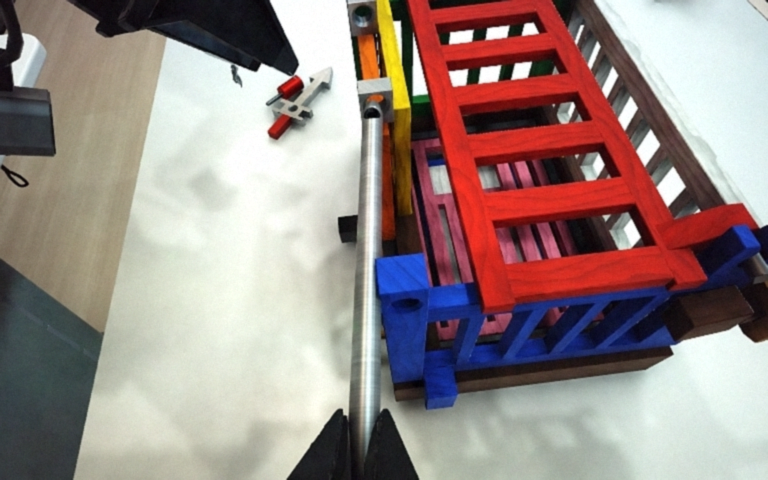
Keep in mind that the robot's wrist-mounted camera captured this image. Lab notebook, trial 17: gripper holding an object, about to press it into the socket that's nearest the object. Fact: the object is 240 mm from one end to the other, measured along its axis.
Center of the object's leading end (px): (372, 104)
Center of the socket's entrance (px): (376, 105)
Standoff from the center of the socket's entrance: 1 mm
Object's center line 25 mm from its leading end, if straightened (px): (379, 149)
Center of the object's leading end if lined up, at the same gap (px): (376, 107)
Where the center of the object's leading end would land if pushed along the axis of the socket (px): (372, 102)
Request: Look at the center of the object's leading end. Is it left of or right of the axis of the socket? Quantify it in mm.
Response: 1 mm left
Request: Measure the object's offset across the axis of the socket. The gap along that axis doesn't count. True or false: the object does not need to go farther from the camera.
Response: False
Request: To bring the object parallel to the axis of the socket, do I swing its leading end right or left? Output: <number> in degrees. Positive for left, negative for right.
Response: 6
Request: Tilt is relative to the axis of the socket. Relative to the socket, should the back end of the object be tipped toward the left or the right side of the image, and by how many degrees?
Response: Toward the right side, 6 degrees
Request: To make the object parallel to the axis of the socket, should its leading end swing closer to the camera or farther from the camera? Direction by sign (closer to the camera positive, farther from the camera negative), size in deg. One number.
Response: 3
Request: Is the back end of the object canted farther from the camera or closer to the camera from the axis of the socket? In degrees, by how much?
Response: 3° closer
